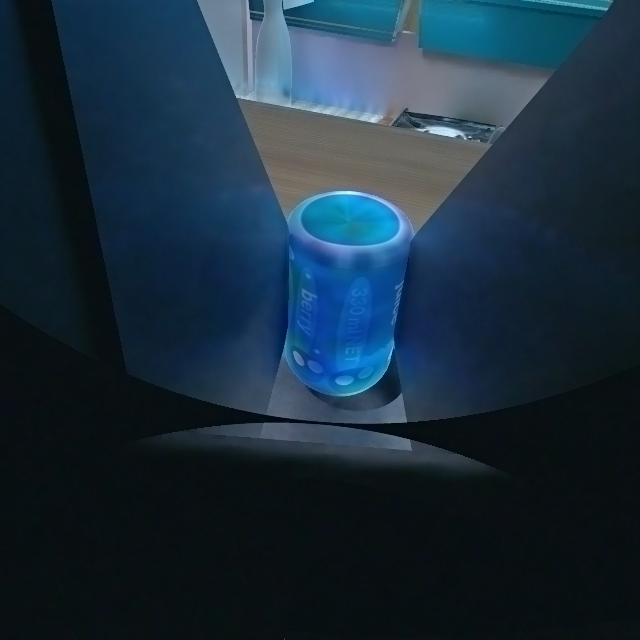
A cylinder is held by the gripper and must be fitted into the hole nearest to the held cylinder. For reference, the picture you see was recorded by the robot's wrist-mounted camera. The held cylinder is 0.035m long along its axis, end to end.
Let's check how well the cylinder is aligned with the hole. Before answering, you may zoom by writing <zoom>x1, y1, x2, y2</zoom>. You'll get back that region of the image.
<zoom>200, 140, 550, 490</zoom>
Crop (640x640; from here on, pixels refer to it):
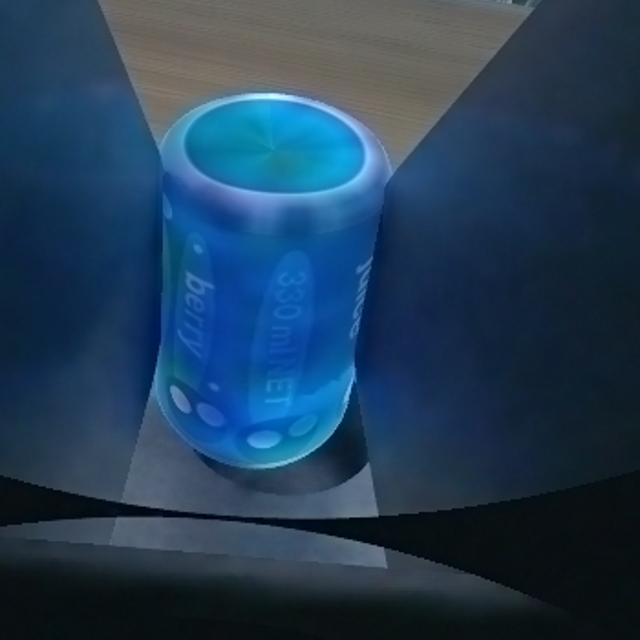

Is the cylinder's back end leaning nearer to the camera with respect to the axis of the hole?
yes

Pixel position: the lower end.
(251, 402)

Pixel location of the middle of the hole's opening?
(281, 418)

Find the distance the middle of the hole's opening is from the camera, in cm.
11.9 cm

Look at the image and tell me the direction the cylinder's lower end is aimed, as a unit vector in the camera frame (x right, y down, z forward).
[-0.05, 0.72, 0.69]

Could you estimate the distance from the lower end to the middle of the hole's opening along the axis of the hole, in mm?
2 mm

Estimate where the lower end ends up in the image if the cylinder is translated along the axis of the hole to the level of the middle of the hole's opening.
(250, 414)

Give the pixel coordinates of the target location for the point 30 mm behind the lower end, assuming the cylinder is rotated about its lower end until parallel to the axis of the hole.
(273, 173)

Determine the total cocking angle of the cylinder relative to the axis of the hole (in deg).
5.4 degrees
